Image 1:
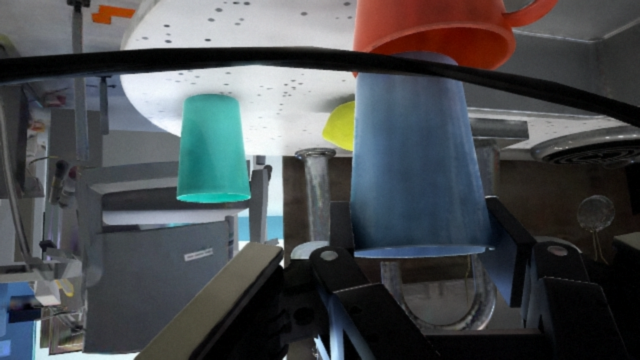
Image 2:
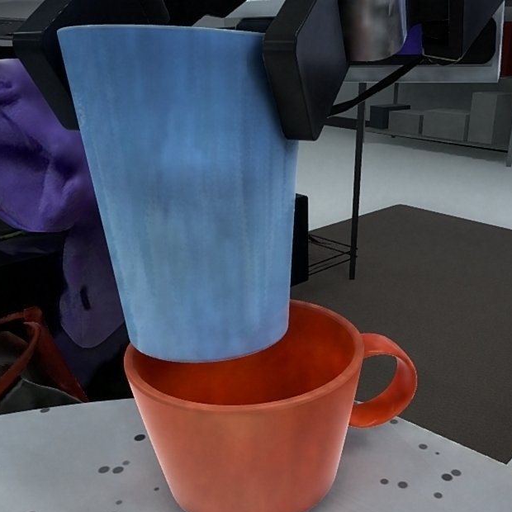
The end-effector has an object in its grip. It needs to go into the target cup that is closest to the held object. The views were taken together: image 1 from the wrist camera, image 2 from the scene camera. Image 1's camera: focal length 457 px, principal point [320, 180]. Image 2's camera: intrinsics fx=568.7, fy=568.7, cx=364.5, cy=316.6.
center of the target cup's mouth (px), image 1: [430, 63]
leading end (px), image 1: [406, 75]
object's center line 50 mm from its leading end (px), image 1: [415, 207]
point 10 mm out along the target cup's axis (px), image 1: [433, 89]
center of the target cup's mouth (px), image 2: [248, 342]
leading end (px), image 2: [211, 331]
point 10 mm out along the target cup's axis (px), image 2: [246, 306]
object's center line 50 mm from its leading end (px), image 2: [194, 119]
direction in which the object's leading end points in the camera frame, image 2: [-0.02, 0.93, 0.36]
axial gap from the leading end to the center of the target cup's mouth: 3 mm
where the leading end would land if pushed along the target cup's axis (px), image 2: [212, 341]
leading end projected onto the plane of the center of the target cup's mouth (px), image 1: [406, 67]
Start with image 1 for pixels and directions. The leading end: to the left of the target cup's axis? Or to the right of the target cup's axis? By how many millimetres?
left, 9 mm
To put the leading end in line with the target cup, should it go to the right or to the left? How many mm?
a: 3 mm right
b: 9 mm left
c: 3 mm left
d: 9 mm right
d
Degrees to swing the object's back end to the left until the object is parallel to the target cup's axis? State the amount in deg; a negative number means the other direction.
-1
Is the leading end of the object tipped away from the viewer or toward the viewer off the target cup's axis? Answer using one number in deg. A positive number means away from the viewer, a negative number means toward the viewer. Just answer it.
4
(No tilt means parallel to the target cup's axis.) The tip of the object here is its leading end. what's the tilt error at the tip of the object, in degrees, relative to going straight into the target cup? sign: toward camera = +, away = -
-4°
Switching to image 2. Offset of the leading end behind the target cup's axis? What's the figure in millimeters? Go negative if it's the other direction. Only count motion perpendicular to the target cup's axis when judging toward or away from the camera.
2
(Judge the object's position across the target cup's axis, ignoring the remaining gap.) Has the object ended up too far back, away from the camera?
Yes
